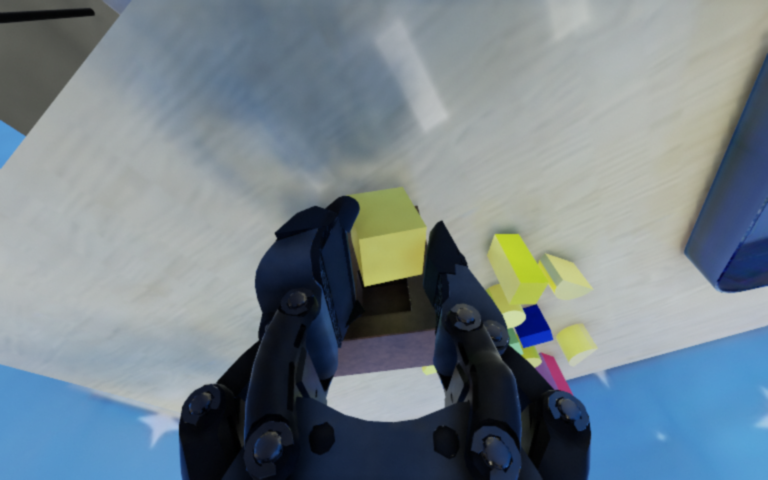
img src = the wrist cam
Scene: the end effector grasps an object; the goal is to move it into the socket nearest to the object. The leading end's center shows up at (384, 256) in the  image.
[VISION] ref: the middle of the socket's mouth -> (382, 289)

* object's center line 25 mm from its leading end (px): (383, 216)
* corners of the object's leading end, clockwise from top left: (351, 241), (401, 231), (422, 274), (364, 286)
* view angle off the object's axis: 45°
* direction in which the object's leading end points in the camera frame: [0.02, 0.74, 0.67]
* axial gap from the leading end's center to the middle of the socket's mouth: 24 mm
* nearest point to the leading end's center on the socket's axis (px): (375, 258)
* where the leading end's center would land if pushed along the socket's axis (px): (390, 287)
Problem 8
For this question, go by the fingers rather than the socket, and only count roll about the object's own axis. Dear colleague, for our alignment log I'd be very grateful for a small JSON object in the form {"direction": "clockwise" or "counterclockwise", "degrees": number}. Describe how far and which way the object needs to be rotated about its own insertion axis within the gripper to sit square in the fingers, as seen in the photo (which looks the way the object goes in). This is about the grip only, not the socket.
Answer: {"direction": "clockwise", "degrees": 17}
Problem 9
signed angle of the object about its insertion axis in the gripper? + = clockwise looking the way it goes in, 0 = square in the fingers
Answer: -17°
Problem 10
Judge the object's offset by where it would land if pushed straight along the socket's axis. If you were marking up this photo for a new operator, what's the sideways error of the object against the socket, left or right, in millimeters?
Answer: Right, 5 mm
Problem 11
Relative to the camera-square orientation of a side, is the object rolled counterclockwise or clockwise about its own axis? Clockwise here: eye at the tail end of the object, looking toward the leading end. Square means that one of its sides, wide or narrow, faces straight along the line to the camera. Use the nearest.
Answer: counterclockwise
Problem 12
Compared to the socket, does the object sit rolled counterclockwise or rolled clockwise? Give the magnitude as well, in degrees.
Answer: counterclockwise, 12°
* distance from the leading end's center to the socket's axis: 5 mm
